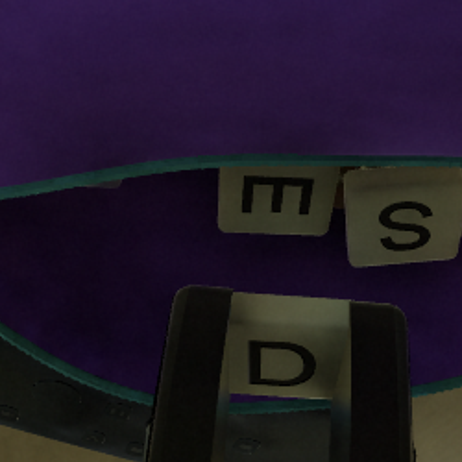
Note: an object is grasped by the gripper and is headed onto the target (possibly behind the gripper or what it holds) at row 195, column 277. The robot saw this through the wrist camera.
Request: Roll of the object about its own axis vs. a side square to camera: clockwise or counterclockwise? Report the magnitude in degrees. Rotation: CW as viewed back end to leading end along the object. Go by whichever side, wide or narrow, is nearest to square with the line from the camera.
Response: Clockwise, 1°

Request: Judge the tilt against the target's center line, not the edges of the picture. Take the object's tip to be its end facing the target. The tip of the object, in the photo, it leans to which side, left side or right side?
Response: right

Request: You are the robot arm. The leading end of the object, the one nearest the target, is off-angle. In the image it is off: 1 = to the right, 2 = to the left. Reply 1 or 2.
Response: 1

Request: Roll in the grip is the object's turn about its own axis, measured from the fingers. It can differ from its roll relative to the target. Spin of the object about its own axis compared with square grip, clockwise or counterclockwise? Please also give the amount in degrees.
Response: Counterclockwise, 1°

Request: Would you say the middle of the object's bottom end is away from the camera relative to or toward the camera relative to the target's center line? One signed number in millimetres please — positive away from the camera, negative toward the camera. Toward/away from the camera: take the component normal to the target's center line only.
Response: 2

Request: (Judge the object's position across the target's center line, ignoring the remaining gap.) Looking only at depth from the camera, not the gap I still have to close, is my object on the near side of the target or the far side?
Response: It's on the far side.

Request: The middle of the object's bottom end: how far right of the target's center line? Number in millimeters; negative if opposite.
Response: 0

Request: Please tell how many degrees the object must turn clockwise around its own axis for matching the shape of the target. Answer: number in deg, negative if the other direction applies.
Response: 2
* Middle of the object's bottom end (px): (284, 335)
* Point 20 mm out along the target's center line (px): (281, 291)
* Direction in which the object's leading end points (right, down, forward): [0.04, -0.82, 0.57]
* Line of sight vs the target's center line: 42°
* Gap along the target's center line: 27 mm
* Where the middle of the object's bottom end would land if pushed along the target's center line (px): (278, 202)
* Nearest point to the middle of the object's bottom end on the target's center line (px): (283, 328)
